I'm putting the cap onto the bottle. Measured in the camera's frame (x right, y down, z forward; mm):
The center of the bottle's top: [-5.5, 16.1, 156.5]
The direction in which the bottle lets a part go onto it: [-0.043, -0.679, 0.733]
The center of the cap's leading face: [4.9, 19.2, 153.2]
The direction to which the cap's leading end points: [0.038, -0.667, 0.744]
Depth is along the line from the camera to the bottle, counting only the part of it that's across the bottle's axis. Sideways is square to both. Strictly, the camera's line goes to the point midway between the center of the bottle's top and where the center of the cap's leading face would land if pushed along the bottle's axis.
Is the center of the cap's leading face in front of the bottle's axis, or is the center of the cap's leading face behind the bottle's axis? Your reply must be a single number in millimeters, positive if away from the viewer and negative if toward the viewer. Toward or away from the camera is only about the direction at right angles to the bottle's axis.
0.4

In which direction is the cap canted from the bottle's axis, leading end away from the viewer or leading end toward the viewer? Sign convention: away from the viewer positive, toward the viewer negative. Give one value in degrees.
1.1

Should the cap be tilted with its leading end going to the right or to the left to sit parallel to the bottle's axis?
Left

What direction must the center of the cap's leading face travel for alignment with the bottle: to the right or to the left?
Left
